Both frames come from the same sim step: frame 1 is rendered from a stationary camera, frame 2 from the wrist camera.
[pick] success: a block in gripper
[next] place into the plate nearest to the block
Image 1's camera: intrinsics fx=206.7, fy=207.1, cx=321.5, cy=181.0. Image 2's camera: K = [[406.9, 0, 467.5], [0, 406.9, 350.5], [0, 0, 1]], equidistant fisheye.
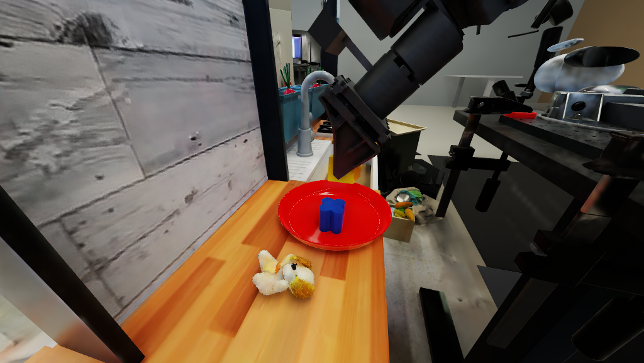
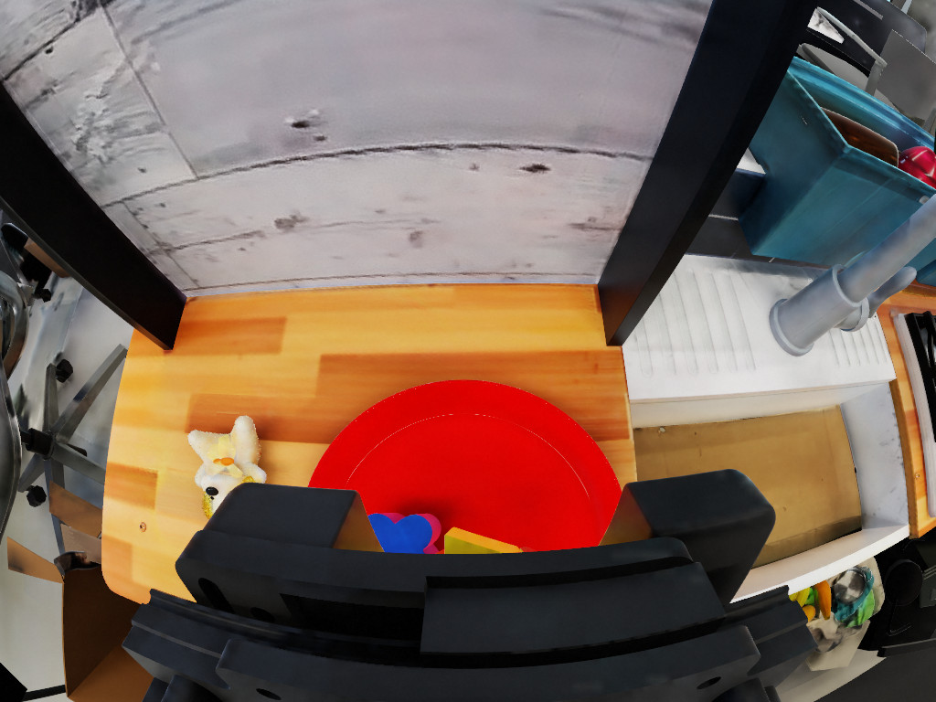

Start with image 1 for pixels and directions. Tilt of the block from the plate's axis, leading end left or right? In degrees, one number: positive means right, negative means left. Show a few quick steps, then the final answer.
Leading end at (344, 178)
10 mm back along its center line: (344, 173)
If it were straight, that would be at (344, 173)
The difference has a component of 0.1 px right
At about 0.65 px/mm, that's 0.1 / 0.65 = 0.2 mm
Its tail end leans asin(0.2 / 10) = 1° that way, so its leading end points left
Answer: -1
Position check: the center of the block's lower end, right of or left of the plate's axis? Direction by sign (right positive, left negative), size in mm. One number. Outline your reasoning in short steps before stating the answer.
Leading end at (344, 178), plate at (334, 205)
Gap along the axis ≈ 44.3 mm
Pushed straight in, it lands at (342, 202)
Its miss has a component of 8.2 px right
Scale that way ≈ 0.6 px/mm
Offset = 8.2 / 0.6 = 13.7 mm
Answer: 13.7
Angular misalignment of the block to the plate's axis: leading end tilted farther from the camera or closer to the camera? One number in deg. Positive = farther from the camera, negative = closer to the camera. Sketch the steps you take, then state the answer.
If it were straight, the block would be seen about 63° from end-on
It's seen about 62° from end-on
Its tail end leans 63 - 62 = 1° closer to the camera, so its leading end points farther from the camera
Answer: 1
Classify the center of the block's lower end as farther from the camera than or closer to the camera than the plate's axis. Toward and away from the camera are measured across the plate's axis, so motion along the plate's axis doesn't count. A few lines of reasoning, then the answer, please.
Leading end at (344, 178), plate at (334, 205)
Gap along the axis ≈ 44.3 mm
Pushed straight in, it lands at (342, 202)
Its miss has a component of 3.2 px farther from the camera
Scale that way ≈ 0.34 px/mm
Offset = 3.2 / 0.34 = 9.4 mm
Answer: farther
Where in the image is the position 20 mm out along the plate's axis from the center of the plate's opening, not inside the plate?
(334, 194)
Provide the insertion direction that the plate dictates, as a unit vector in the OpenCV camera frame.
[-0.01, 0.88, 0.47]
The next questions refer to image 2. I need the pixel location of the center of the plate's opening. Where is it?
(462, 544)
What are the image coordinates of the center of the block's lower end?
(486, 581)
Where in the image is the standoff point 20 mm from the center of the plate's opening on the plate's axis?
(461, 547)
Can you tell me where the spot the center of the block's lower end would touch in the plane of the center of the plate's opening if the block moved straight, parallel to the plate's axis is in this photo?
(483, 566)
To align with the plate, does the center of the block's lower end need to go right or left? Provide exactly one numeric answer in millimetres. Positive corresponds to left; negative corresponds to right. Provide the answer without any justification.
11.1
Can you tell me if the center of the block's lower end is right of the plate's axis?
yes
